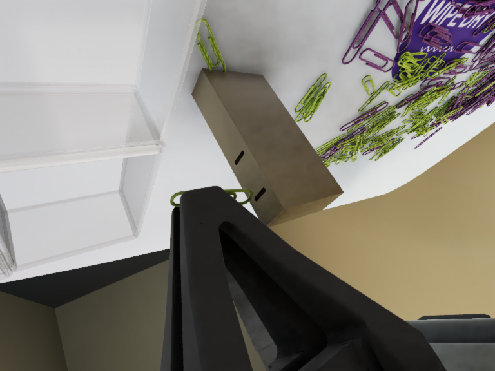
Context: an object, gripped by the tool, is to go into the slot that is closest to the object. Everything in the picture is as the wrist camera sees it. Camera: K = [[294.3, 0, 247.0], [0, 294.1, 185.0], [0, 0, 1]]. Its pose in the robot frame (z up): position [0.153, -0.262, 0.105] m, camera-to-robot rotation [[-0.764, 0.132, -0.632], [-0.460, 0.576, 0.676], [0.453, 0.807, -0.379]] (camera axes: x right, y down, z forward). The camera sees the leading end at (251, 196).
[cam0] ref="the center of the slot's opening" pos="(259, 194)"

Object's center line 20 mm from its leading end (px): (205, 199)
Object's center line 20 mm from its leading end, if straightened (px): (207, 206)
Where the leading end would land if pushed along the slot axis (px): (260, 194)
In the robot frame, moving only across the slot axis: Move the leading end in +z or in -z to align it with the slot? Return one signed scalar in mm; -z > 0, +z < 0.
0.2
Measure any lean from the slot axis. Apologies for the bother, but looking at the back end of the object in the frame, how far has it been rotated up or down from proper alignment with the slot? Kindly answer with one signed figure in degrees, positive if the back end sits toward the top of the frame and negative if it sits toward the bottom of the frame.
+7.5°
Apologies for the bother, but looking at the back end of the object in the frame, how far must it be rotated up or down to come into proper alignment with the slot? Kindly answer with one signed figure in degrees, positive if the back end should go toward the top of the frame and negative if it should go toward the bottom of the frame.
-7.5°
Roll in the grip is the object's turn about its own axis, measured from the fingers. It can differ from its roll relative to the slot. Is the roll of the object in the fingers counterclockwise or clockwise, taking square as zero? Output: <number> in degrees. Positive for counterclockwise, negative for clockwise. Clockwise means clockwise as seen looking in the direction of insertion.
21.1
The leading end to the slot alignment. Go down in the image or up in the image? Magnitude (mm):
0.1 mm up
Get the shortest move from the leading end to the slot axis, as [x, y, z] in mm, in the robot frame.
[0.0, 0.1, -0.2]
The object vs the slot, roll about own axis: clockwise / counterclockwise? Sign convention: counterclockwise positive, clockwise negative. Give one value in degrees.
19.9
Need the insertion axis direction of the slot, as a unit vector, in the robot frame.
[-1.00, -0.03, 0.00]
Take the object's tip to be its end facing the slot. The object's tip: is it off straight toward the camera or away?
Toward, by 2.6°.
